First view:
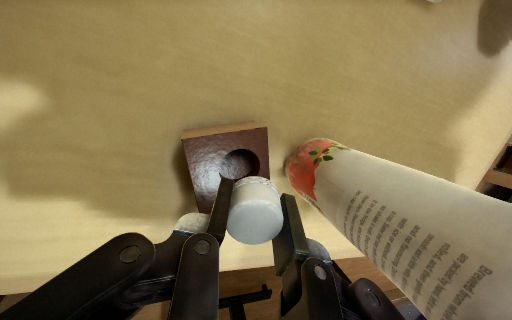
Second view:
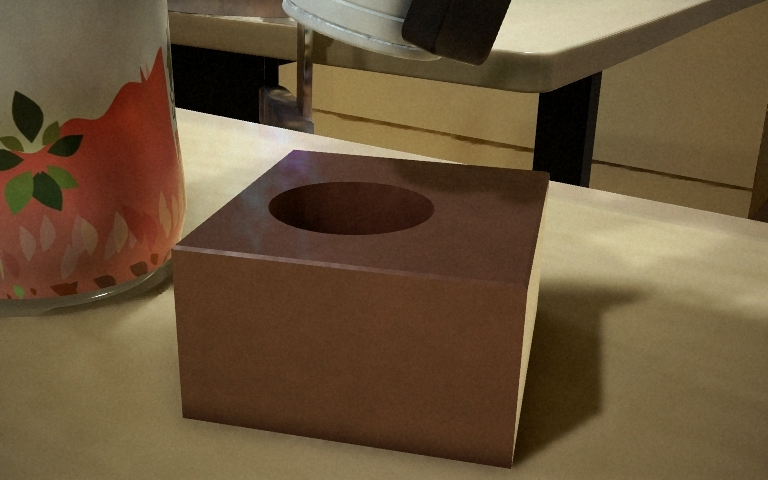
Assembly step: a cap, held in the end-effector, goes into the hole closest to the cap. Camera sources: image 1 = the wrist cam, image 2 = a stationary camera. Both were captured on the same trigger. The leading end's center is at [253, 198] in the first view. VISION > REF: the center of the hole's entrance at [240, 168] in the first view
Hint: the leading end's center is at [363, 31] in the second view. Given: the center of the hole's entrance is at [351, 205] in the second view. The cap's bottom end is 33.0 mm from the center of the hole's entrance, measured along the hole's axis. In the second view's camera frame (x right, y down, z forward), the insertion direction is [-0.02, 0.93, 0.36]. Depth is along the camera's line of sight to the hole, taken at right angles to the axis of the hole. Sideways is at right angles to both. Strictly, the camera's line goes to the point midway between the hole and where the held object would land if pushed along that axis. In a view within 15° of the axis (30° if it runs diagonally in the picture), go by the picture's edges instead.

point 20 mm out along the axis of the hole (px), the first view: [247, 180]
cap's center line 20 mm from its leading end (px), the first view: [254, 220]
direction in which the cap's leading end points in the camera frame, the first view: [-0.05, -0.39, 0.92]
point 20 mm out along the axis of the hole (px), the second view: [352, 105]
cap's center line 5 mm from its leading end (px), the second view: [370, 5]
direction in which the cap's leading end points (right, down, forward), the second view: [-0.29, 0.87, 0.40]
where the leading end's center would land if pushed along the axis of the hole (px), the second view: [360, 196]
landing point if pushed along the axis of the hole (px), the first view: [240, 175]
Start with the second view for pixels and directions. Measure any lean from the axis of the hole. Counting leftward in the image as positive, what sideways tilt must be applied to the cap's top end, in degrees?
15.3°
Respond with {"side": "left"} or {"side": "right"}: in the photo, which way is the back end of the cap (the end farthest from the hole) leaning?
{"side": "right"}
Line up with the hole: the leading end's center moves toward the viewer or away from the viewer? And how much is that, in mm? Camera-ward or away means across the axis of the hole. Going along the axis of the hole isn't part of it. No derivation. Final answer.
toward, 5.6 mm
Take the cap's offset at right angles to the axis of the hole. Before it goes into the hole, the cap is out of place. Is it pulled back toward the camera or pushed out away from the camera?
Pushed out
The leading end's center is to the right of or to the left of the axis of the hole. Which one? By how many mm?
right, 1.8 mm
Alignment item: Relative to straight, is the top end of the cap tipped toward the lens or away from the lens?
The top end is tipped 3.8° toward the lens.
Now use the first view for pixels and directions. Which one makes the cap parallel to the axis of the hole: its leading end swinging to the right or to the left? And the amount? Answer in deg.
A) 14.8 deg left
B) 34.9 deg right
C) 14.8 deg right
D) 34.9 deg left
A
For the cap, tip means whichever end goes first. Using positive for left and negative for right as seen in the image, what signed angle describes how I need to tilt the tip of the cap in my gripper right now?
14.8°
